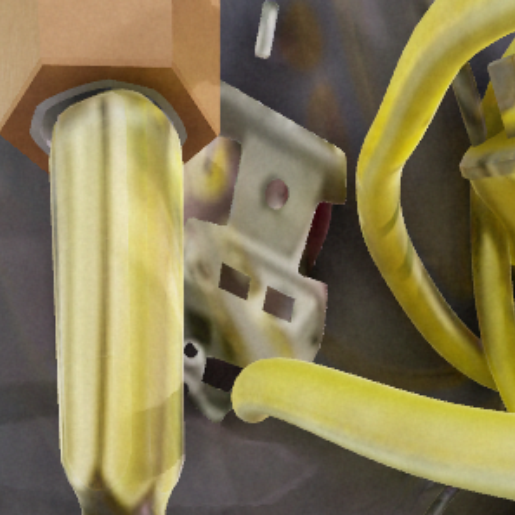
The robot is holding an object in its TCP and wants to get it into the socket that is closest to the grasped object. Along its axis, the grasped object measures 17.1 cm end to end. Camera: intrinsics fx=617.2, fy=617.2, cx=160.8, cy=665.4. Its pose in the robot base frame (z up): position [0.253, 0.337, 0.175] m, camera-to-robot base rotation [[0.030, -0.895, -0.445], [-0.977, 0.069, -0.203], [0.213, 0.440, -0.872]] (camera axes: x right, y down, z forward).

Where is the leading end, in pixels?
(115, 114)
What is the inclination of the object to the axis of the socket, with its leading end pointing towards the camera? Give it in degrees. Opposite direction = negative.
-2
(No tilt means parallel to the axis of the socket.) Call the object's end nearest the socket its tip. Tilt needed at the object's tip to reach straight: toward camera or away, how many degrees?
Toward, 2°
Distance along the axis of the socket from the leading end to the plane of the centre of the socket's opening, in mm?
0.2 mm
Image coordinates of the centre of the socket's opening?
(109, 135)
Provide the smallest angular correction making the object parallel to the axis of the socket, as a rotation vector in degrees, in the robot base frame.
[0, -2, 1]
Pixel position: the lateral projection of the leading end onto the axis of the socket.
(109, 137)
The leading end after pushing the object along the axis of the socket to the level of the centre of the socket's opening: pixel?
(115, 112)
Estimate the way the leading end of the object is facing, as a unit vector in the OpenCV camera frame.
[-0.01, -0.98, -0.18]
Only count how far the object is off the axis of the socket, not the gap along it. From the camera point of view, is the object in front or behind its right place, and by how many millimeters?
In front, 5.0 mm
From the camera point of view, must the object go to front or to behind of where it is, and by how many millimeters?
To behind, 5.0 mm
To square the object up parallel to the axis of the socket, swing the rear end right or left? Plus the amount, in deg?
right, 1°
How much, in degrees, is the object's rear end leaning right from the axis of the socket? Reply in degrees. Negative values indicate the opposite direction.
-1
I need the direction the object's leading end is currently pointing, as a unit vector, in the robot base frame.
[0.96, -0.02, -0.28]
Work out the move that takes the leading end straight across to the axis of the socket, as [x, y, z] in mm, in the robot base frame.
[-1.2, 0.2, -4.9]
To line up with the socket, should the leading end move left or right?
left
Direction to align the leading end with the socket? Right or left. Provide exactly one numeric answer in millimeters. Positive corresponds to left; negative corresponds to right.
1.0
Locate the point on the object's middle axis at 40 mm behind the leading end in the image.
(122, 423)
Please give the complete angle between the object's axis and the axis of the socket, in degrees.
3°
